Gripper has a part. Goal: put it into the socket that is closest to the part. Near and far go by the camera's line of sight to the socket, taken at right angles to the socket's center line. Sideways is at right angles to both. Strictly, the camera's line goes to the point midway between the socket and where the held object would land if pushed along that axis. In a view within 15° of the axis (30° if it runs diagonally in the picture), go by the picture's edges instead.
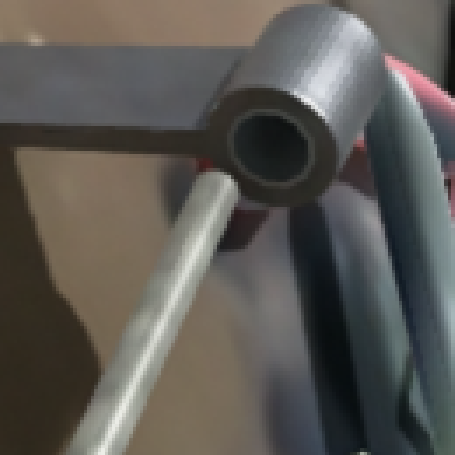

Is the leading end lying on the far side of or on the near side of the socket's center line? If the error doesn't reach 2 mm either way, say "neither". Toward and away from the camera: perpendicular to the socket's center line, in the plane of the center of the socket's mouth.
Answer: far side
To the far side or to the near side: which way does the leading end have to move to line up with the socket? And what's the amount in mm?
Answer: 2.6 mm to the near side
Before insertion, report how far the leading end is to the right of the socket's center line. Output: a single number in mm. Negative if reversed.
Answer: -2.7
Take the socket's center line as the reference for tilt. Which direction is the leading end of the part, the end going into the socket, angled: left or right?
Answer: left
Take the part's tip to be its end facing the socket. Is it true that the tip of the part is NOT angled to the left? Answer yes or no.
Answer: no
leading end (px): [216, 190]
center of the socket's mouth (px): [271, 147]
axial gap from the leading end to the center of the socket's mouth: 8.5 mm
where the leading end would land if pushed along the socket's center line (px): [240, 151]
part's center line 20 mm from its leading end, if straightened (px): [155, 288]
